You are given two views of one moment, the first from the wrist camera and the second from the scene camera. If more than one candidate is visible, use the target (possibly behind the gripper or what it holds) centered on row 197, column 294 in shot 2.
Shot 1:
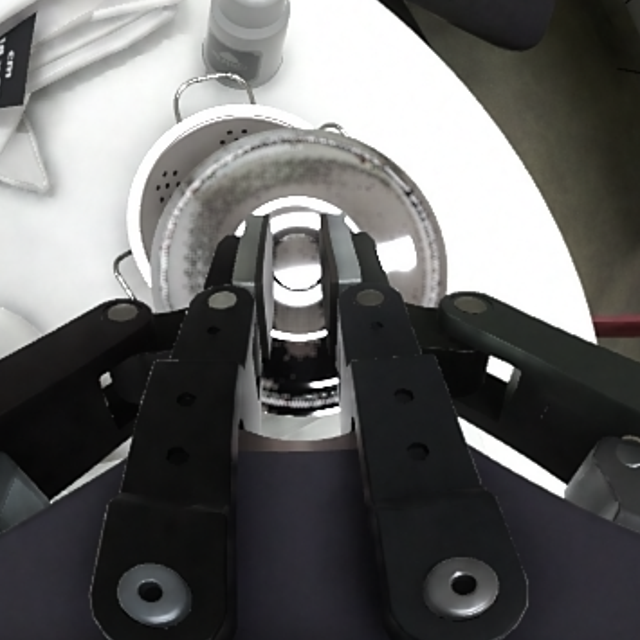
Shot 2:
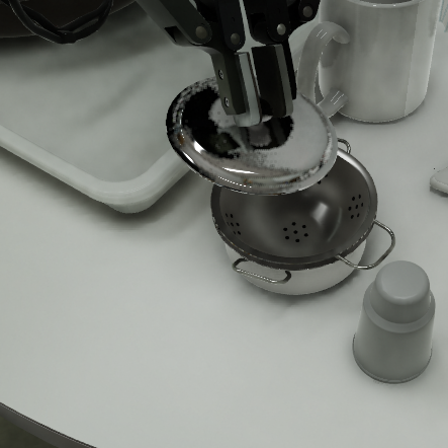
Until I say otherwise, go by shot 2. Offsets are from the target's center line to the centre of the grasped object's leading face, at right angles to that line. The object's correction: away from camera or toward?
Toward the camera.

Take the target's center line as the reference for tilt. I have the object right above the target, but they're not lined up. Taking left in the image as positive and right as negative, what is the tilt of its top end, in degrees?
-12°

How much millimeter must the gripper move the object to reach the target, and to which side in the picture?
21.4 mm to the right

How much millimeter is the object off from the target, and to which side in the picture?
21.4 mm to the left

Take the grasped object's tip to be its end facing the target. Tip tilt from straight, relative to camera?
2° toward the camera.

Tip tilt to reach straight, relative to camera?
2° away from the camera.

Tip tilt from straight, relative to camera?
2° toward the camera.
